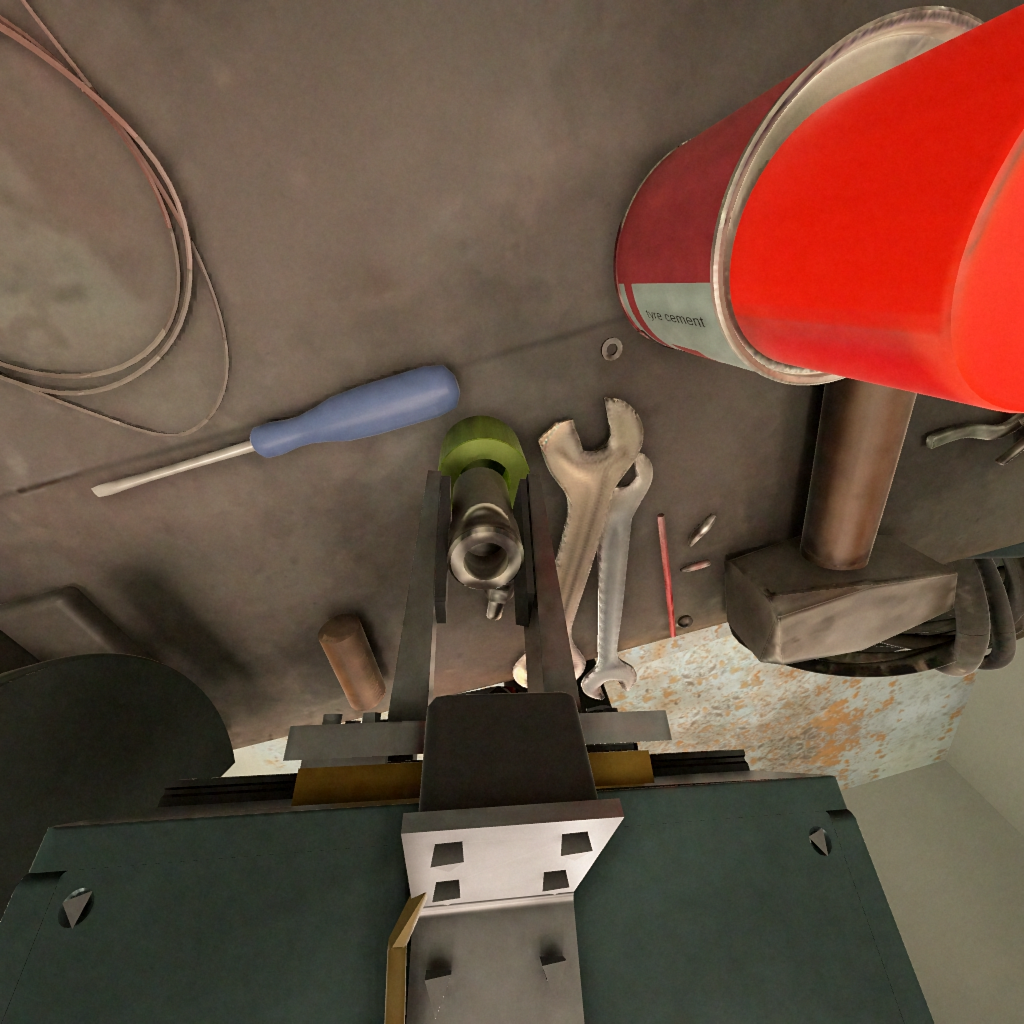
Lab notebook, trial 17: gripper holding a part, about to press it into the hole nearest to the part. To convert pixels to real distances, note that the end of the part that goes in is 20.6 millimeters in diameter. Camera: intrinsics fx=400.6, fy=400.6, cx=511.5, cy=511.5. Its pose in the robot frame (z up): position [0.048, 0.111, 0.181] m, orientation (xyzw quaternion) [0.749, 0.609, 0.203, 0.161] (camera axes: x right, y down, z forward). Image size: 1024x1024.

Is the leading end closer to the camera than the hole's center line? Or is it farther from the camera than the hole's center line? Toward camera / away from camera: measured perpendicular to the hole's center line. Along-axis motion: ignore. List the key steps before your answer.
Leading end at [480, 492], hole at [484, 483]
Gap along the axis ≈ 14.5 mm
Pushed straight in, it lands at [479, 476]
Its miss has a component of 7.4 px closer to the camera
Scale that way ≈ 2.23 px/mm
Offset = 7.4 / 2.23 = 3.3 mm
Final answer: closer
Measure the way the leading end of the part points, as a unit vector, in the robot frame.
[0.01, -0.01, -1.00]
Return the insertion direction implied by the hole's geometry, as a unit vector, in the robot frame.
[0.00, 0.00, -1.00]
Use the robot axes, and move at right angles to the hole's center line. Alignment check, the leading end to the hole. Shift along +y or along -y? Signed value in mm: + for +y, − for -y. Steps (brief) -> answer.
Move right ≈ 1.9 mm, along [0.12, 0.99, 0.00]
Move farther from the camera ≈ 3.3 mm, along [0.99, -0.12, 0.00]
y: 1.9 × 0.99 + 3.3 × -0.12 = 1.5 mm
Final answer: 1.5
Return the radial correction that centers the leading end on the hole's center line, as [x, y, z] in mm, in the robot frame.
[3.5, 1.5, 0.0]
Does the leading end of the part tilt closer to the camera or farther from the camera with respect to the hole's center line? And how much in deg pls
1 degree farther
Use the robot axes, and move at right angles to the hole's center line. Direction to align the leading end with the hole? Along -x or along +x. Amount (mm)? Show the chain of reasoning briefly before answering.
Move right ≈ 1.9 mm, along [0.12, 0.99, 0.00]
Move farther from the camera ≈ 3.3 mm, along [0.99, -0.12, 0.00]
x: 1.9 × 0.12 + 3.3 × 0.99 = 3.5 mm
Final answer: 3.5 mm +x
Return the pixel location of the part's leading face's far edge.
[483, 516]
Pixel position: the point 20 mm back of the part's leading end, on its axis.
[483, 518]
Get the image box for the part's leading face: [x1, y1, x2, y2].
[453, 467, 507, 516]
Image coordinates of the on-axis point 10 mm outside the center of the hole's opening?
[485, 494]
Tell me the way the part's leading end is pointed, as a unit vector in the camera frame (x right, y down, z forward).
[-0.11, -0.48, 0.87]
